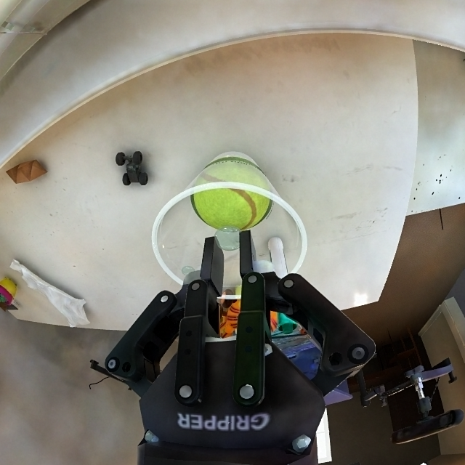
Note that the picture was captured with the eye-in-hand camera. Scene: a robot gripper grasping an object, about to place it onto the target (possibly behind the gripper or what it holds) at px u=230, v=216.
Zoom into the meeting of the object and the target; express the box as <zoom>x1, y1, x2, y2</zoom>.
<zoom>170, 160, 270, 260</zoom>
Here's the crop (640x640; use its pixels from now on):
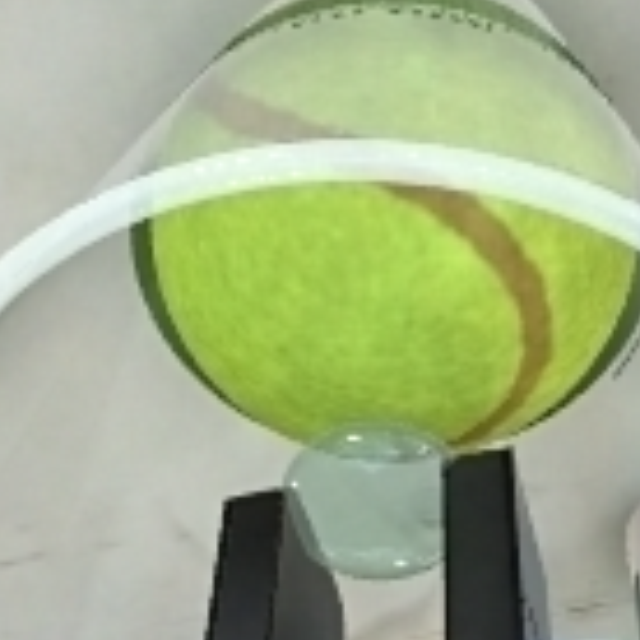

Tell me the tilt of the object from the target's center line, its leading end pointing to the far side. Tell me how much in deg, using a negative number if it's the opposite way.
-1.4

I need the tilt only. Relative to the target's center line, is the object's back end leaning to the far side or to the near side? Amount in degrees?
1.4 deg to the far side

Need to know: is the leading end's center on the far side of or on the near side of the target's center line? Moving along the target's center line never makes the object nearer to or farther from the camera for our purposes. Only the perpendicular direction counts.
Far side

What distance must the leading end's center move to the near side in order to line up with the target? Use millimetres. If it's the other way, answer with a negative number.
4

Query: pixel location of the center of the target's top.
[386, 359]

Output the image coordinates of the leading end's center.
[378, 484]

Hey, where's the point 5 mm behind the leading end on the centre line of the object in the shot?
[377, 516]

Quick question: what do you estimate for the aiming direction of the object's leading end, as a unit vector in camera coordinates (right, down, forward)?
[0.02, -0.65, 0.76]

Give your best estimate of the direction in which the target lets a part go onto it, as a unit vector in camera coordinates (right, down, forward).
[0.03, -0.63, 0.78]

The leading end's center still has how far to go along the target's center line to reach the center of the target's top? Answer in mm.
18 mm

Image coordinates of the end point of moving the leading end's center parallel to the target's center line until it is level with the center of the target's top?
[384, 387]

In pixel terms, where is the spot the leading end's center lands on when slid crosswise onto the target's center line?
[381, 456]
